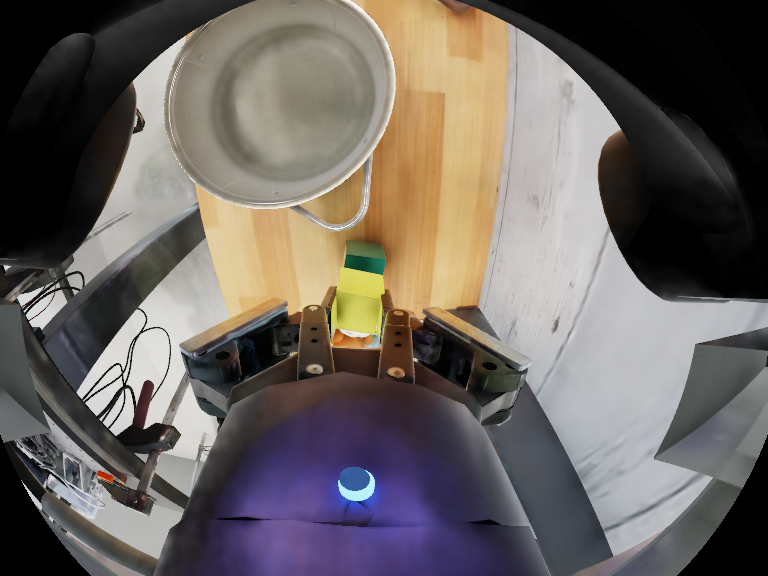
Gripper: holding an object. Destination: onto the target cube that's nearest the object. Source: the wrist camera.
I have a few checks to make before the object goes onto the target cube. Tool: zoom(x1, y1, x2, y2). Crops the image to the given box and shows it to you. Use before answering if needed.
zoom(310, 220, 420, 330)
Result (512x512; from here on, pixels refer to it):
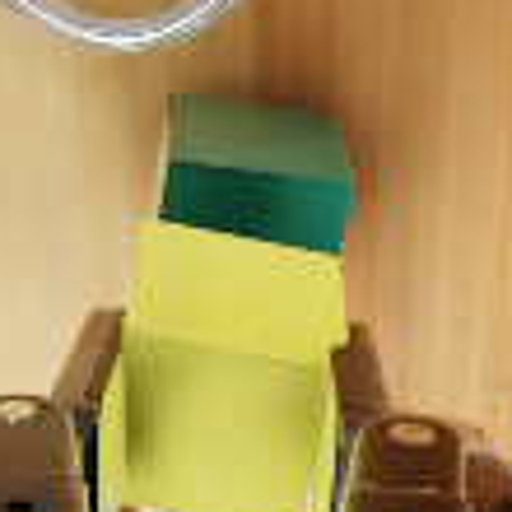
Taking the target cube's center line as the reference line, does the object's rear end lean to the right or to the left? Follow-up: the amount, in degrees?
left, 3°
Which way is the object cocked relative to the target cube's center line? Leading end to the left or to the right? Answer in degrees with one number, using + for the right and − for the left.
3
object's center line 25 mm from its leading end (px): [217, 419]
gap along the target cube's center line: 14.1 mm
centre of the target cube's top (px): [246, 256]
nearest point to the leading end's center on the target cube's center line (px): [250, 301]
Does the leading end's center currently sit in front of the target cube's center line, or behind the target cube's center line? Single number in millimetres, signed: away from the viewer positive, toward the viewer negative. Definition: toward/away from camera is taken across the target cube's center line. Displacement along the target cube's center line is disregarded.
2.5
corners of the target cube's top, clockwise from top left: [167, 158], [357, 185], [319, 346], [140, 323]
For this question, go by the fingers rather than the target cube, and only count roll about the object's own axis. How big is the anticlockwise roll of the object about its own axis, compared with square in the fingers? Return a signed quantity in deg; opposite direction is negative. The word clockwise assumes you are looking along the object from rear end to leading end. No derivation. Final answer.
-9
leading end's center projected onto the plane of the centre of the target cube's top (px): [219, 272]
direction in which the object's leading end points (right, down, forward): [-0.05, -0.54, 0.84]
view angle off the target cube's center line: 29°
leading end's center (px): [221, 318]
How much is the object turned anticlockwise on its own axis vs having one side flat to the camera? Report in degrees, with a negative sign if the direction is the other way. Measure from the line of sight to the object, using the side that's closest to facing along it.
-9
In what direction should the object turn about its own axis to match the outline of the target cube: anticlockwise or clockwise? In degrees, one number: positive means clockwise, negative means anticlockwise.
-2
